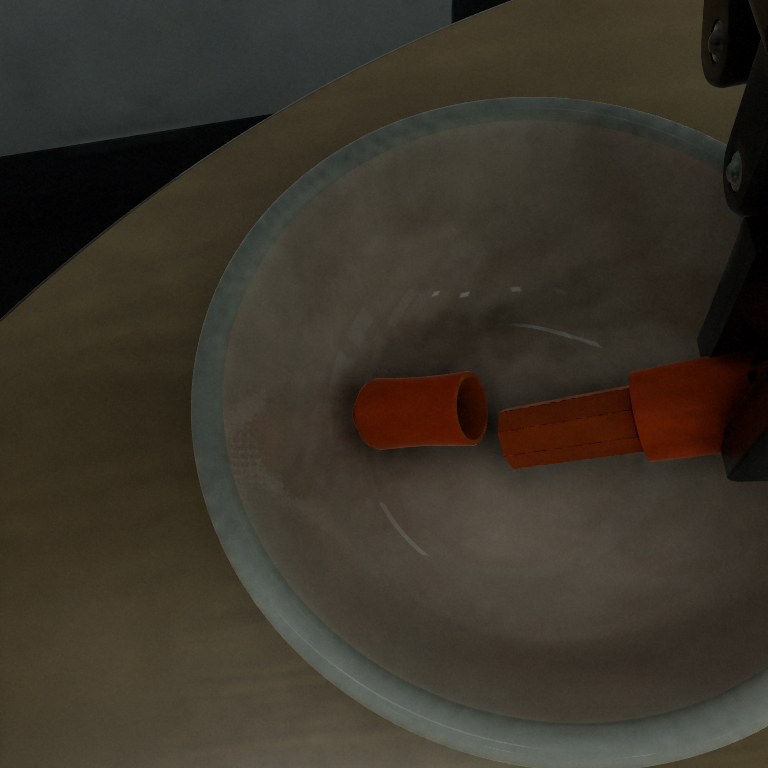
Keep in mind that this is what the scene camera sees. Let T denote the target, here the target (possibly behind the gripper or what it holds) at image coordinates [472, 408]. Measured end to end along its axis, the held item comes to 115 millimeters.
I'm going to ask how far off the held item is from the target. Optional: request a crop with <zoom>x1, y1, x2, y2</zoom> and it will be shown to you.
<zoom>310, 260, 730, 680</zoom>
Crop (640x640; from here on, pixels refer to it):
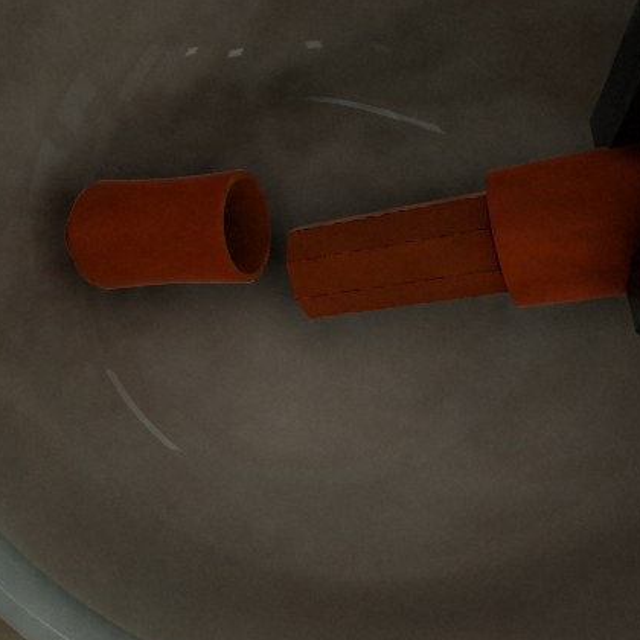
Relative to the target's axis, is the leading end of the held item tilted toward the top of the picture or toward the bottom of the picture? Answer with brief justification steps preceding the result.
Leading end at (304, 271)
30 mm back along its center line: (529, 234)
If it were straight, that would be at (531, 265)
The difference has a component of 31.1 px toward the top of the picture
At about 8.05 px/mm, that's 31.1 / 8.05 = 3.9 mm
Its rear end leans asin(3.9 / 30) = 7° that way, so its leading end points toward the bottom of the picture
=> Down
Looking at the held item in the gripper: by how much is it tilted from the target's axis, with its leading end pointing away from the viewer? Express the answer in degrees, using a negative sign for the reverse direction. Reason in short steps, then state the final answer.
If it were straight, the held item would be seen about 66° from end-on
It's seen about 70° from end-on
Its rear end leans 70 - 66 = 4° away from the viewer, so its leading end points toward the viewer
=> -4
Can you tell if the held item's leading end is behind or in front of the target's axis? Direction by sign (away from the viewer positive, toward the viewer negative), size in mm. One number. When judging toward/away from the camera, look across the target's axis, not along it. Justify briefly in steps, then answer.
Leading end at (304, 271), target at (246, 226)
Gap along the axis ≈ 10.5 mm
Pushed straight in, it lands at (239, 273)
Its miss has a component of 10.4 px toward the viewer
Scale that way ≈ 3.05 px/mm
Offset = 10.4 / 3.05 = 3.4 mm
=> -3.4
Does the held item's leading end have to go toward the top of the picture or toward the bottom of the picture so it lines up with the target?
Up
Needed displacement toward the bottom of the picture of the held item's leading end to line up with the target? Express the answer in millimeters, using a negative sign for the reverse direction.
-7.1
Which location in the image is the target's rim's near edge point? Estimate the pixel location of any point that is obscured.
(223, 225)
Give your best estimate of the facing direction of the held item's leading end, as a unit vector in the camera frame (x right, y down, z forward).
[-0.83, 0.20, 0.51]
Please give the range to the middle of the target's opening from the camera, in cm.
13.7 cm
